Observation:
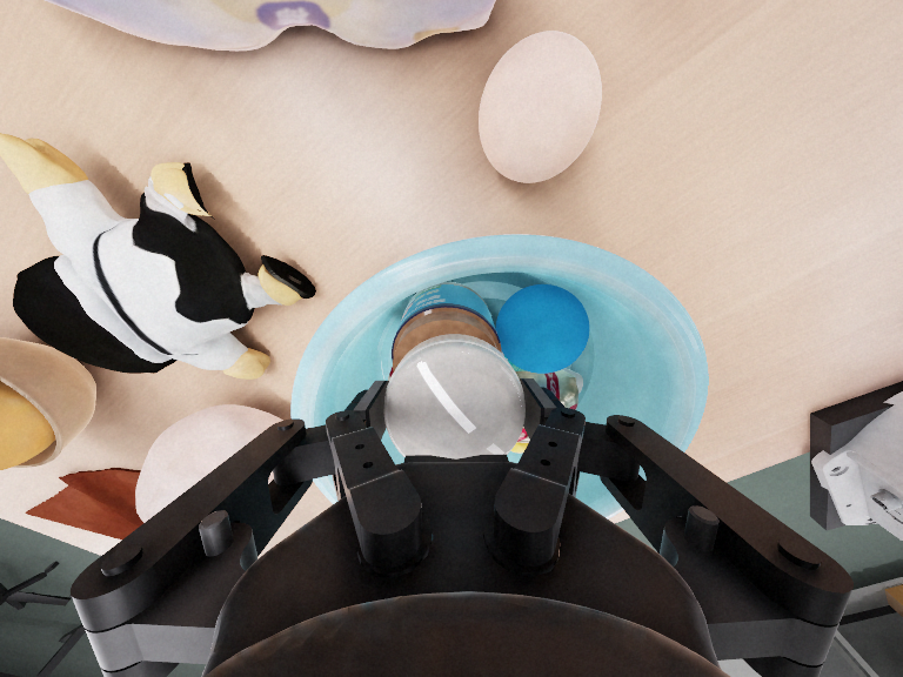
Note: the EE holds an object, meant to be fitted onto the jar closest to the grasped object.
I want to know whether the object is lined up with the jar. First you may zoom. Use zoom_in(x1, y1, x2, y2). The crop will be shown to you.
zoom_in(330, 290, 550, 510)
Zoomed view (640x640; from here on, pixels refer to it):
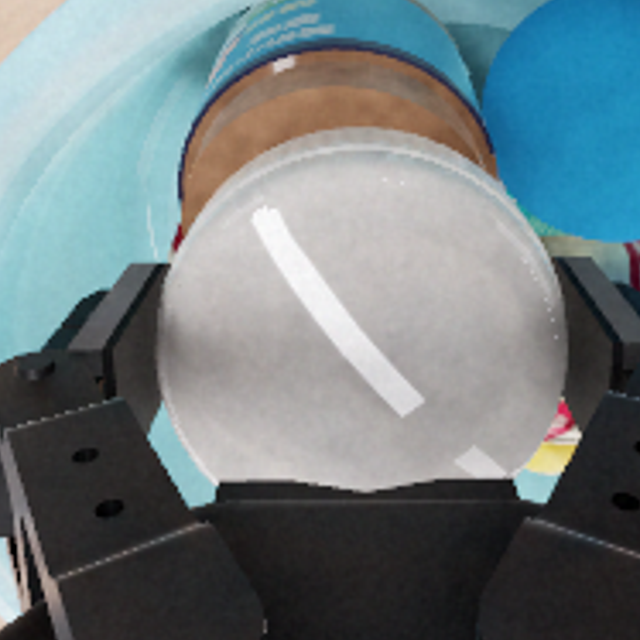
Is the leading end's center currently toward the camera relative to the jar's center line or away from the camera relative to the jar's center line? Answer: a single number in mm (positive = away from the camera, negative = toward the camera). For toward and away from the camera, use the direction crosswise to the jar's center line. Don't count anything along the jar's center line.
+9
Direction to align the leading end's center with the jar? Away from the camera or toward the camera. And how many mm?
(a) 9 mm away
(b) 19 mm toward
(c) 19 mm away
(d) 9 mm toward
d
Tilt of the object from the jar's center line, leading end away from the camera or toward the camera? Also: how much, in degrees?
Away, 15.0 degrees
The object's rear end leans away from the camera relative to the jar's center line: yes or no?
No
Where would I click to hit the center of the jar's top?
(338, 230)
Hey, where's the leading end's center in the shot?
(360, 307)
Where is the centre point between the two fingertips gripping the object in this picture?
(361, 307)
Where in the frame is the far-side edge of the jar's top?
(341, 352)
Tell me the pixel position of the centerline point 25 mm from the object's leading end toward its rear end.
(362, 372)
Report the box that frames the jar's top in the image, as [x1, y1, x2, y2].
[182, 86, 495, 350]
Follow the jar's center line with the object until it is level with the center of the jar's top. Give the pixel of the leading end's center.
(359, 268)
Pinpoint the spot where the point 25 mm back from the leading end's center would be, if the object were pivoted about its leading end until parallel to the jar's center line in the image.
(363, 406)
